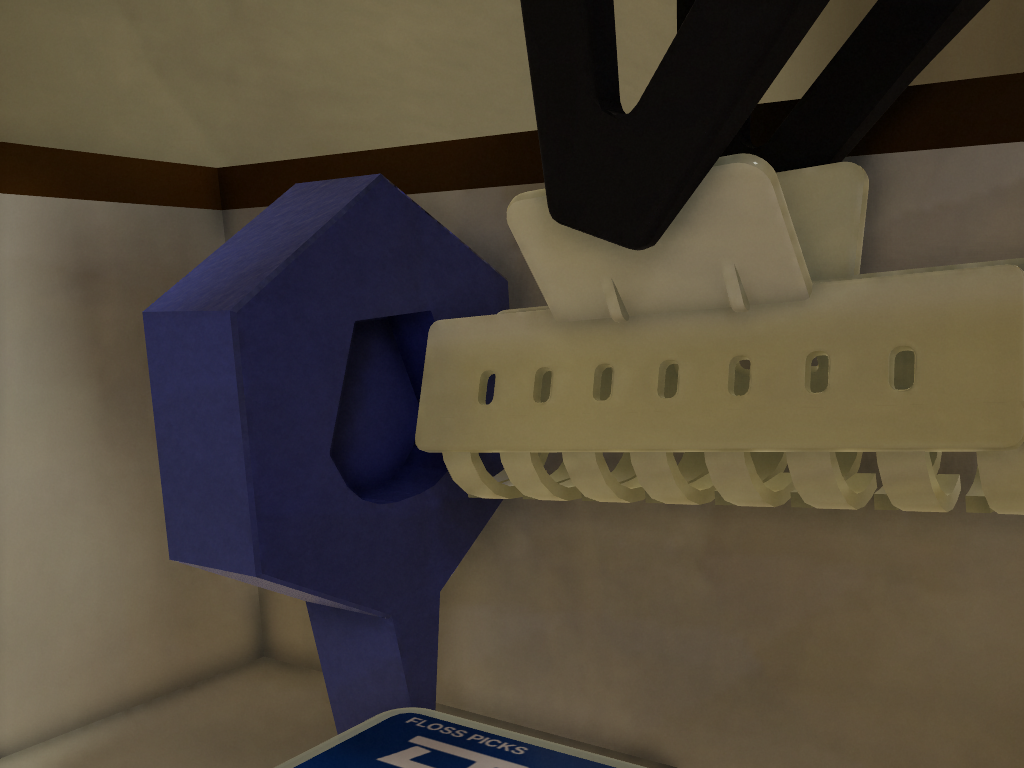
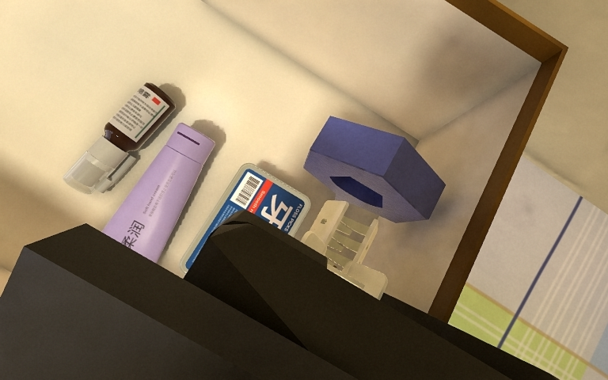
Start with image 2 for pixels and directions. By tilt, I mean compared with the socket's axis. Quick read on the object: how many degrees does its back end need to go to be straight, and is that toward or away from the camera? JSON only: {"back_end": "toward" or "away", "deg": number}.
{"back_end": "away", "deg": 4}
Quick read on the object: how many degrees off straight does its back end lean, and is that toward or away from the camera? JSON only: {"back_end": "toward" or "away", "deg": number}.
{"back_end": "toward", "deg": 4}
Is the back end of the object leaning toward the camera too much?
Yes
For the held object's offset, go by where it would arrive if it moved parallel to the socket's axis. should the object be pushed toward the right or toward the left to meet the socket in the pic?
toward the left
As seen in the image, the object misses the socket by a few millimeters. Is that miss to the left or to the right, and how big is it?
To the right, 4 mm
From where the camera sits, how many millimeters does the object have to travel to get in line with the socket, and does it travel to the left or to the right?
4 mm, to the left
